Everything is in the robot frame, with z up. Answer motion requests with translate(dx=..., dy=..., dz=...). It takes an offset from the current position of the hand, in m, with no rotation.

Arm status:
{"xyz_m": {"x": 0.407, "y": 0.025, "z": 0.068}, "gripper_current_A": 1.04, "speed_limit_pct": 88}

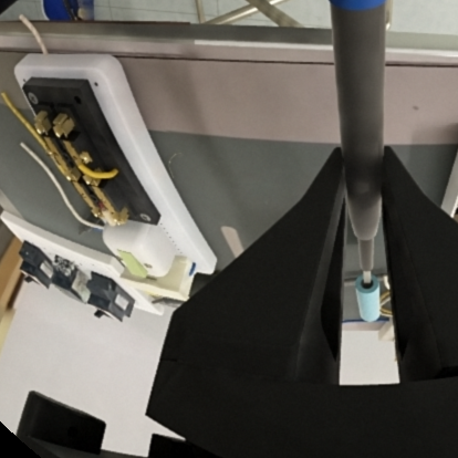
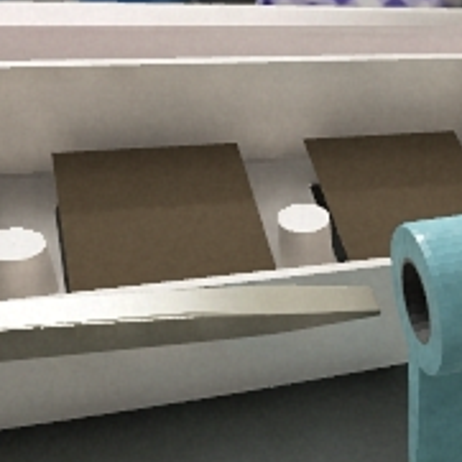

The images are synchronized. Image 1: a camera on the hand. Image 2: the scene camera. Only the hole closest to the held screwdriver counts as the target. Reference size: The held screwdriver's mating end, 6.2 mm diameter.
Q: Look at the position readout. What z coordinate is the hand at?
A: 0.068
